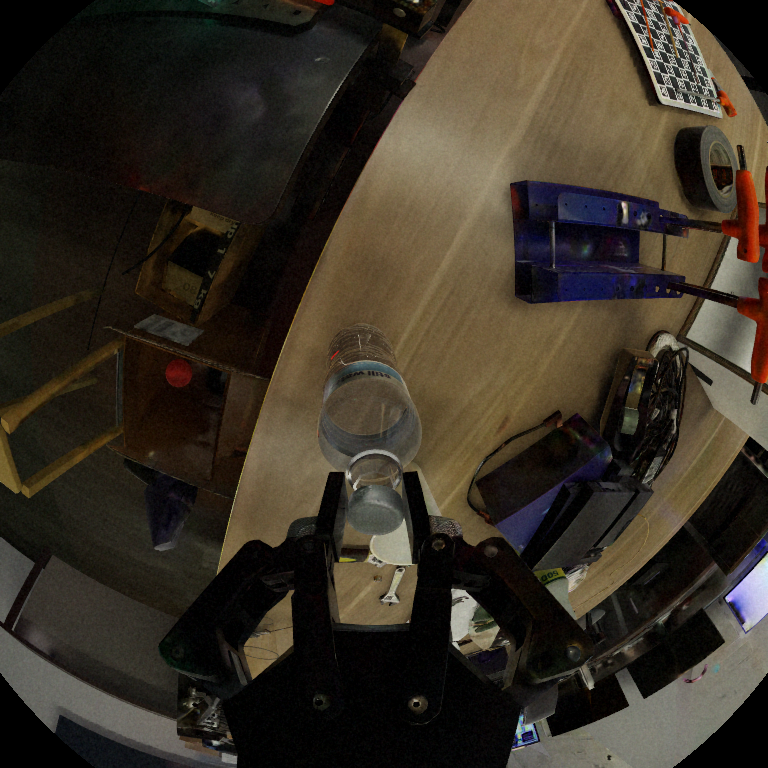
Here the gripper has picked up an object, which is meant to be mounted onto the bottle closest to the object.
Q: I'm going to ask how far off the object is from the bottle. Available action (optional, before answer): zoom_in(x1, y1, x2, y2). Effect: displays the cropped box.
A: zoom_in(340, 460, 440, 560)
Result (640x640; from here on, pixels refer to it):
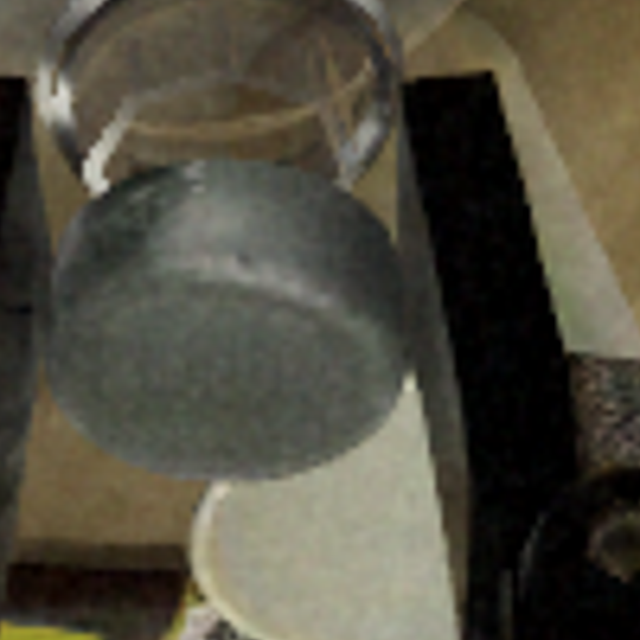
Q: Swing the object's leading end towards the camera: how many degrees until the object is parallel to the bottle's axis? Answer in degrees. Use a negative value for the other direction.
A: -3
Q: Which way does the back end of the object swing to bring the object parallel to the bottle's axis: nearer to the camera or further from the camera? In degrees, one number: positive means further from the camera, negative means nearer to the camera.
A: -3
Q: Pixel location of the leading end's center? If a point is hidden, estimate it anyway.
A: (227, 276)
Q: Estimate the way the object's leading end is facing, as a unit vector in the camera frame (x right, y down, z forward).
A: [-0.03, -0.49, 0.87]
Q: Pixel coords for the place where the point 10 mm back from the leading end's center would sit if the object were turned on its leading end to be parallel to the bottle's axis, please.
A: (237, 377)
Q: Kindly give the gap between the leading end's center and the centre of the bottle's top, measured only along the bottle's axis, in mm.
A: 8.0
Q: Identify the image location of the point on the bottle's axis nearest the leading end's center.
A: (230, 245)
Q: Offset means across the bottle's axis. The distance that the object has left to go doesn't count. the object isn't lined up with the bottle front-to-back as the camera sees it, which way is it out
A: back, away from the camera
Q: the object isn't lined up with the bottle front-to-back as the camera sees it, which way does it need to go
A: forward, toward the camera
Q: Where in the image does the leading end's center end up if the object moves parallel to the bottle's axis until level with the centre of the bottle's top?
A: (219, 201)
